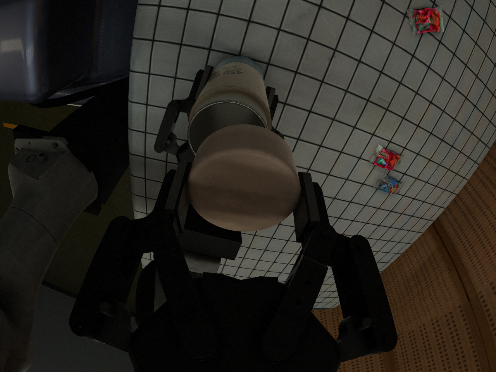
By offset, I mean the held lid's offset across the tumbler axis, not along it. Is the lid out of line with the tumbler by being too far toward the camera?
No
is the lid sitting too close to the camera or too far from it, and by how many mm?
too far from the camera, 8 mm
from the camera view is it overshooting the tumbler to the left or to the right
to the right
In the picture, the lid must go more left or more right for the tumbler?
More left
